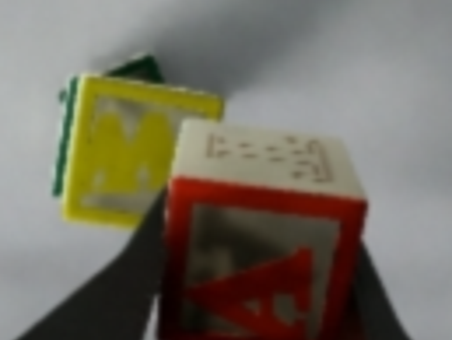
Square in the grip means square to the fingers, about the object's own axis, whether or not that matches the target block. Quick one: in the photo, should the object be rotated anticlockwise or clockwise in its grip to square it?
It should be rotated clockwise in its grip.

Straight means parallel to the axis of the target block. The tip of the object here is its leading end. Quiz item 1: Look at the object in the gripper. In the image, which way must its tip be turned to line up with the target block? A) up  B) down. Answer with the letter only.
B

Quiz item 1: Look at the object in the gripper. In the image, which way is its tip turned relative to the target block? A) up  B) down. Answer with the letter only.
A

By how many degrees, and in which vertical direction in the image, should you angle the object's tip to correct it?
12° down

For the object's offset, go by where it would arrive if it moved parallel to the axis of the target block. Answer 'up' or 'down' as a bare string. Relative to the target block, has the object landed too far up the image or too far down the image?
down

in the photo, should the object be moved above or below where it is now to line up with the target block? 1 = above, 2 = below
1

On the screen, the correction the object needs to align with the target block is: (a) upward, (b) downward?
(a) upward

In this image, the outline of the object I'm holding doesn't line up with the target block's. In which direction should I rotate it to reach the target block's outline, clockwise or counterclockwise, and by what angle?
Clockwise, 4°.

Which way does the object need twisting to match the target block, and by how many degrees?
Clockwise, 4°

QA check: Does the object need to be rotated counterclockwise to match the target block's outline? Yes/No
No

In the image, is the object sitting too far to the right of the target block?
Yes

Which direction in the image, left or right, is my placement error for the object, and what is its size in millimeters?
Right, 19.4 mm

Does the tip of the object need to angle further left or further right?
Further left

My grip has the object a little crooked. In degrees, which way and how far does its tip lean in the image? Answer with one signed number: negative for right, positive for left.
-13°

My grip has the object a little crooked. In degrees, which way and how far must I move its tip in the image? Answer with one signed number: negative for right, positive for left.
13°
